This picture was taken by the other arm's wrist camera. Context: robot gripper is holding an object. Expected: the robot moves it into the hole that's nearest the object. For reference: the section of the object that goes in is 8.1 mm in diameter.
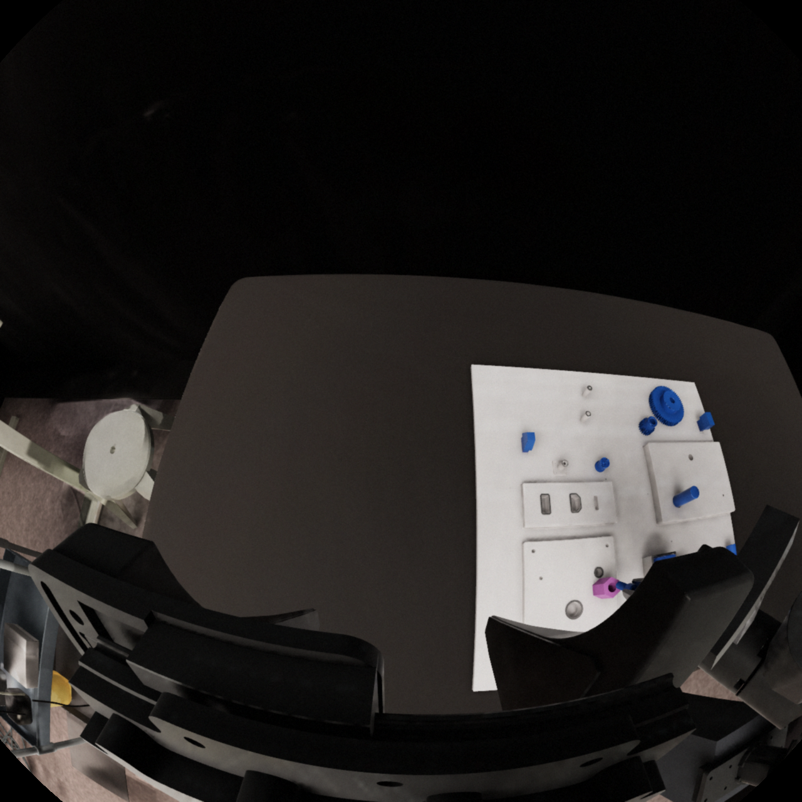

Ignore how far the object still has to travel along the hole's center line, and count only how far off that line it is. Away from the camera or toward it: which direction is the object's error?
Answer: Away from the camera.
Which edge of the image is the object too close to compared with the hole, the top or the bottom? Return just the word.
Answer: top
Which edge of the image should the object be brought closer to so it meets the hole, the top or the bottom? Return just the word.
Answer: bottom
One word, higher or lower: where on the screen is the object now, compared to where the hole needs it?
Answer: higher
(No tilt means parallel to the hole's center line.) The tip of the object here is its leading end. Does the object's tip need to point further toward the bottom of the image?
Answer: Yes
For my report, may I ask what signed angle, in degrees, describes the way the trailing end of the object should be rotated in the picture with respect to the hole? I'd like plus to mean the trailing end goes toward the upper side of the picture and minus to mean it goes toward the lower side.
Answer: +16°
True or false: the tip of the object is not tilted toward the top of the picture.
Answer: False
